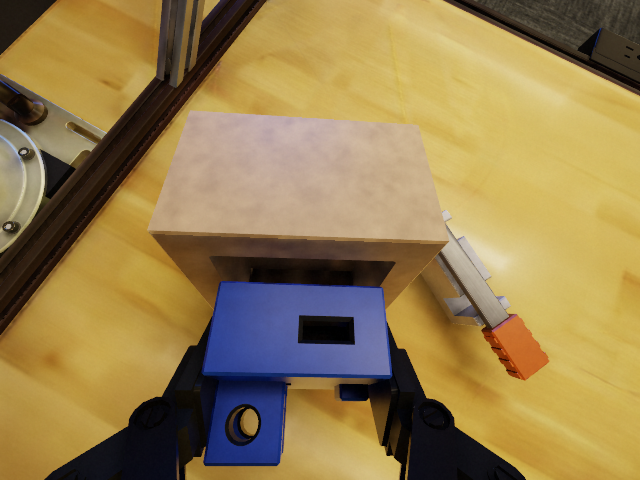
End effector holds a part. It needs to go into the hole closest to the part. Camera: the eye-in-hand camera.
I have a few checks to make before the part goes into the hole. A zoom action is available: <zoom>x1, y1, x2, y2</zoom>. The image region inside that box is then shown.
<zoom>170, 120, 530, 480</zoom>
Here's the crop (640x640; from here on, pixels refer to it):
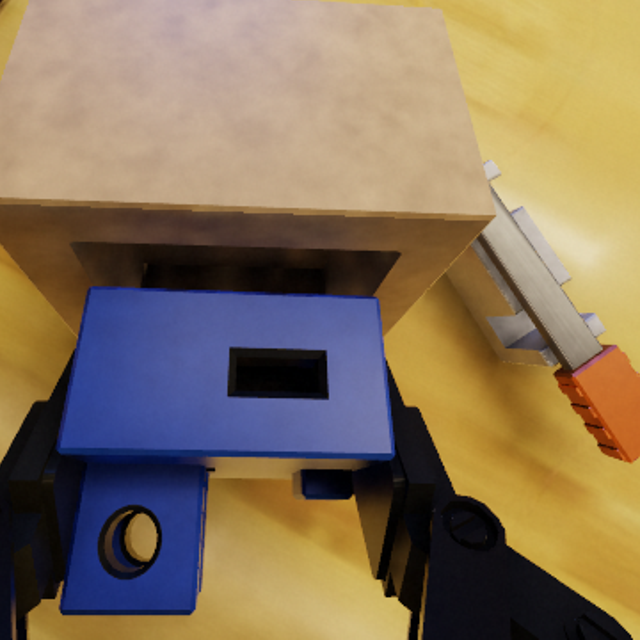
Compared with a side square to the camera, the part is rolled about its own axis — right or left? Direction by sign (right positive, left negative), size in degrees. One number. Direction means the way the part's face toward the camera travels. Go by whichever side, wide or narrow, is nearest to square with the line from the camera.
0
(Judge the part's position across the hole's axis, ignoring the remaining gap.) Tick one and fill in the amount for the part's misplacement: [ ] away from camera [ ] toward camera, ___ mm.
Away from camera, 8.7 mm
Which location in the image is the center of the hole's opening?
(234, 315)
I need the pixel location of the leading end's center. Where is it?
(233, 341)
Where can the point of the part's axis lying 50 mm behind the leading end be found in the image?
(223, 558)
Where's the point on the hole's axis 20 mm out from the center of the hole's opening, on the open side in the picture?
(232, 393)
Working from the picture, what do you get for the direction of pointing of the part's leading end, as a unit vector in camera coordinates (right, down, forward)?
[0.01, -0.86, 0.50]
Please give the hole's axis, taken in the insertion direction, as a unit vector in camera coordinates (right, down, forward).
[0.00, -0.86, 0.51]
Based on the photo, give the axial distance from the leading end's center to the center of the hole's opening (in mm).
4.5 mm
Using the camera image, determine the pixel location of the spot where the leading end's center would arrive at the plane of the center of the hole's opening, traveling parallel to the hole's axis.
(233, 325)
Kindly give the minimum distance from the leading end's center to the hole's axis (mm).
8.7 mm
